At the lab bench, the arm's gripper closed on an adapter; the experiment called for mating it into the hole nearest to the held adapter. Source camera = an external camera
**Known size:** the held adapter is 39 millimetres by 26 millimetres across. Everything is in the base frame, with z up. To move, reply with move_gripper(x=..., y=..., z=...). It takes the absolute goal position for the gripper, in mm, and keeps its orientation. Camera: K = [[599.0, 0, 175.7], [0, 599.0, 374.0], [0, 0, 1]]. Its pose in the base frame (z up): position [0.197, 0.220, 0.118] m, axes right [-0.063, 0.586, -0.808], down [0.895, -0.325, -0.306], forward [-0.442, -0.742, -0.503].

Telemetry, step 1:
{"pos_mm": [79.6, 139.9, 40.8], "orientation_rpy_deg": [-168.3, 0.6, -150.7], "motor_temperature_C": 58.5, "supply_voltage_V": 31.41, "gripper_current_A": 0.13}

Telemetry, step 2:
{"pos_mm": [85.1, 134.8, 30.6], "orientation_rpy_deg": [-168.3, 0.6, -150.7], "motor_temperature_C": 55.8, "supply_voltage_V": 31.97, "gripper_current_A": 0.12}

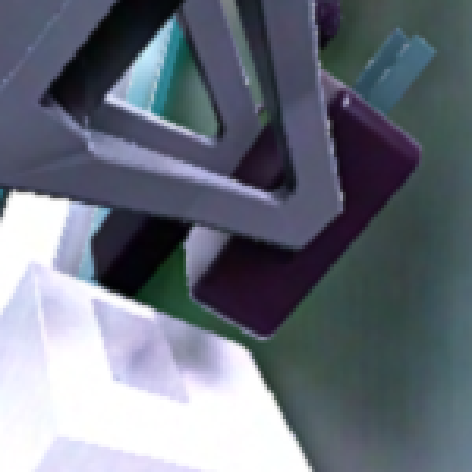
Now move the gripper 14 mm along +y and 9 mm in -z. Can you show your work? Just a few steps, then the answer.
Now at [85.1, 134.8, 30.6]
Move by [0.0, 14.0, -9.0]
x: 85.1 + 0.0 = 85.1
y: 134.8 + 14.0 = 148.8
z: 30.6 - 9.0 = 21.6
Answer: move_gripper(x=85.1, y=148.8, z=21.6)
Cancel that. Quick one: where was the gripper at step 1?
[79.6, 139.9, 40.8]
